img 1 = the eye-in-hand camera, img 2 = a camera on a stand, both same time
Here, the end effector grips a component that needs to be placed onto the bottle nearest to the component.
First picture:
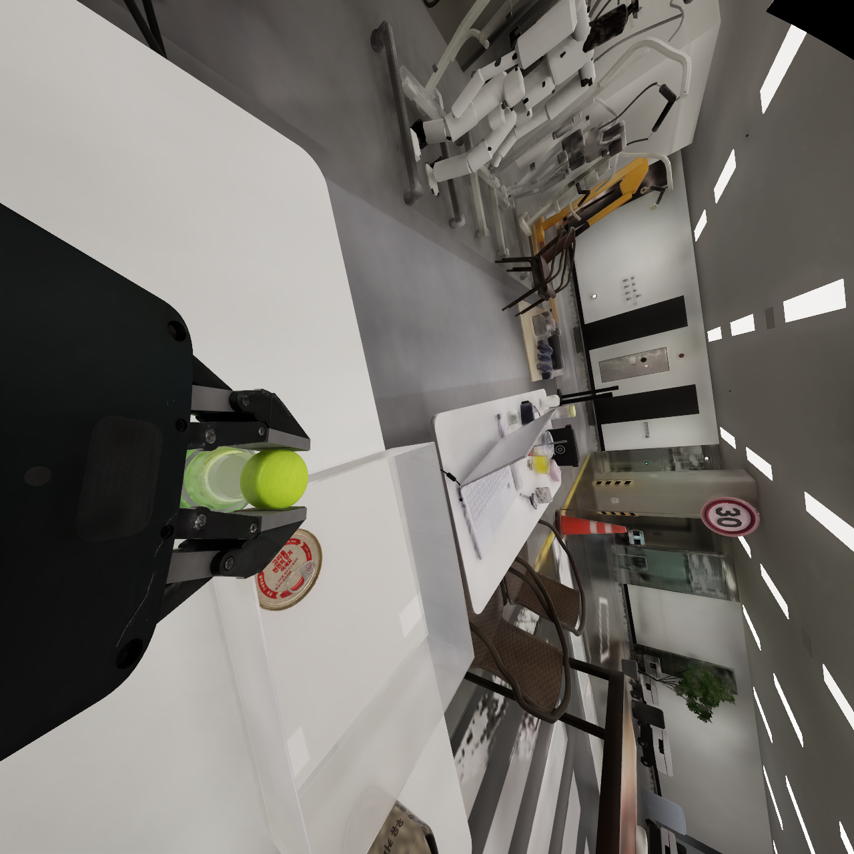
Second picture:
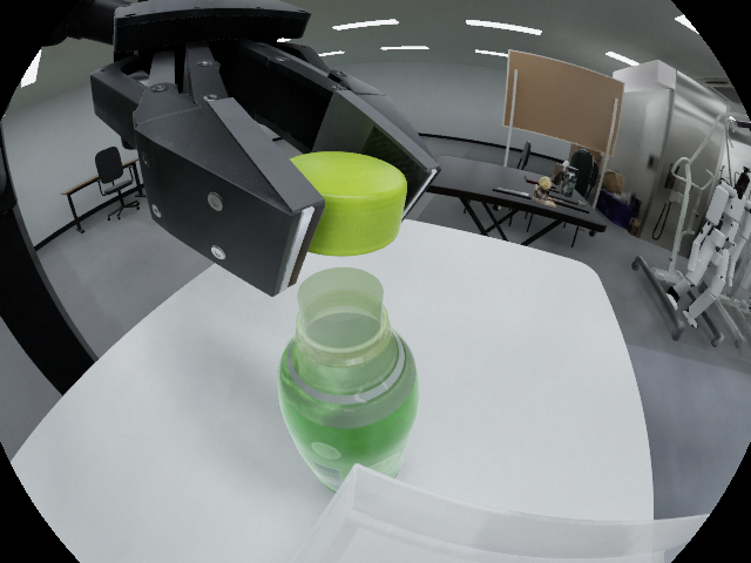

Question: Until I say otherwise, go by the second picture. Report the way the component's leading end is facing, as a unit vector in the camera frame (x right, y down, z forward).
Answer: [-0.13, 0.73, 0.67]

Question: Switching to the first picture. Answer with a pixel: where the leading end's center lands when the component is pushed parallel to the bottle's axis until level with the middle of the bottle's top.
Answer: [248, 479]

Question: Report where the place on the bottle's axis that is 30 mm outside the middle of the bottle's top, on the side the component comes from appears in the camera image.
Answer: [268, 474]

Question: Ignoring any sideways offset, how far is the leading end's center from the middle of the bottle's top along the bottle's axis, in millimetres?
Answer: 24.7 mm

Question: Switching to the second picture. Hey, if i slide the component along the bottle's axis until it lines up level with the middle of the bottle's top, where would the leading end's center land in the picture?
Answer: [341, 299]

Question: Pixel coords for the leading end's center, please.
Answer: [337, 217]

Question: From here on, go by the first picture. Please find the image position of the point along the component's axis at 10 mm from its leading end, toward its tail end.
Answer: [282, 478]

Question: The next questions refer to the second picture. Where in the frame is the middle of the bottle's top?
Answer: [340, 290]

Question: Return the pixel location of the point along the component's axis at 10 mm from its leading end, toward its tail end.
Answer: [340, 178]

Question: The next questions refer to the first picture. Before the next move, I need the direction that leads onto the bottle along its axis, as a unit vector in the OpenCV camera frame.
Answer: [-0.80, 0.12, 0.58]

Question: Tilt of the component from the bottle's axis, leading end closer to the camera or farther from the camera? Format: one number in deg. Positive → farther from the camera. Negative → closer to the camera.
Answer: -9

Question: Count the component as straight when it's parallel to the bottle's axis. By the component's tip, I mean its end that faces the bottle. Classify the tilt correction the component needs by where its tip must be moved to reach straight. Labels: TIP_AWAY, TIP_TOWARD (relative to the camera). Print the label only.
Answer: TIP_AWAY

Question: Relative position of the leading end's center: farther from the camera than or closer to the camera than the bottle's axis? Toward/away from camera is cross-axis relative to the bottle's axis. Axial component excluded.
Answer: farther

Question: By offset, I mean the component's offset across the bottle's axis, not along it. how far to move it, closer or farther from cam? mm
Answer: closer, 3.1 mm

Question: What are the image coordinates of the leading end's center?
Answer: [269, 478]

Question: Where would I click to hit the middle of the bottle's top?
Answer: [242, 475]

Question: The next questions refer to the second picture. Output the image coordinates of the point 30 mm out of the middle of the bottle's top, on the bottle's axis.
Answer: [334, 191]
